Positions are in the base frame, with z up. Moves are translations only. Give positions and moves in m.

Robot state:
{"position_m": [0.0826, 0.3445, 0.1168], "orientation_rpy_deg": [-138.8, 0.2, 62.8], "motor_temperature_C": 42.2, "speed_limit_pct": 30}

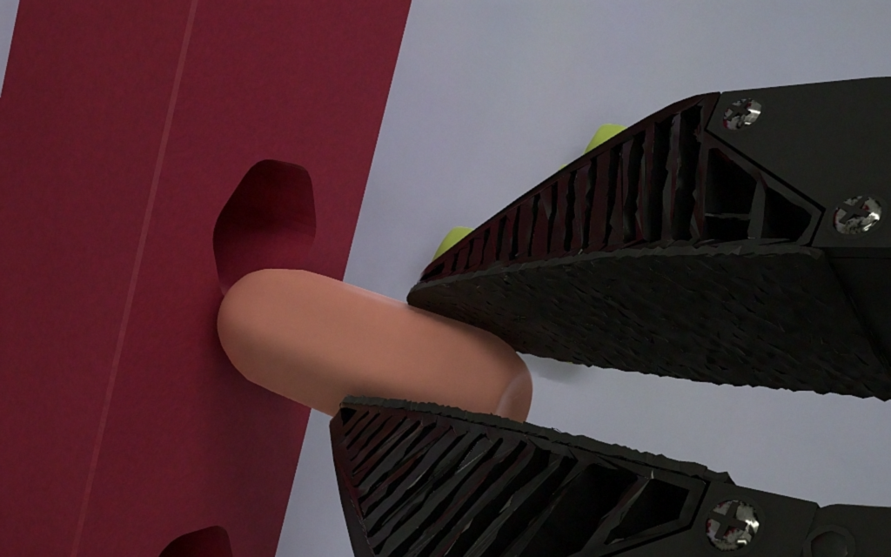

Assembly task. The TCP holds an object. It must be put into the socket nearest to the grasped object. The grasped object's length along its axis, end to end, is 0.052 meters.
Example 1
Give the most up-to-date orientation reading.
[-138.8, 0.2, 62.8]
